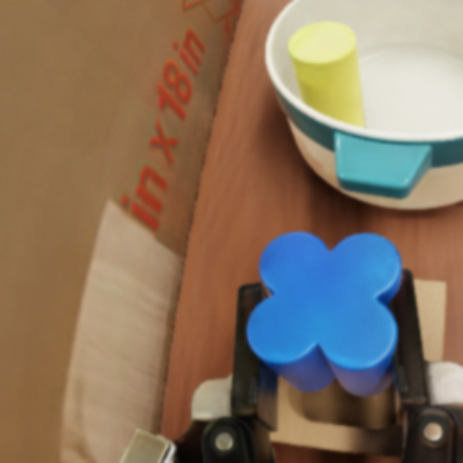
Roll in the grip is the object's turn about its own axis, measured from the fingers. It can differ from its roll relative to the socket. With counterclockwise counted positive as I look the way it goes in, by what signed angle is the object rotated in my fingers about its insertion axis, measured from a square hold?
-8.8°

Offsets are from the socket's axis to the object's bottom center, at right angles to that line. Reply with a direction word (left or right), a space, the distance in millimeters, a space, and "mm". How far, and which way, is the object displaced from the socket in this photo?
left 2.5 mm

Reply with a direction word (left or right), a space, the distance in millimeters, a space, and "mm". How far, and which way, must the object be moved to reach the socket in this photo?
right 2.5 mm

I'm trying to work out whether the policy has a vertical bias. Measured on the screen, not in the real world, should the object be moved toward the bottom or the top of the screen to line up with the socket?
Bottom

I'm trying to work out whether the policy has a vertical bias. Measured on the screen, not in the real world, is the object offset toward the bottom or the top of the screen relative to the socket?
Top

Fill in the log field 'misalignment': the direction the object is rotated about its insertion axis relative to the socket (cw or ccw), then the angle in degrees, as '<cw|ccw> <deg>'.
ccw 1.9

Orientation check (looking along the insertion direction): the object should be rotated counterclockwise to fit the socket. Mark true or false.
False
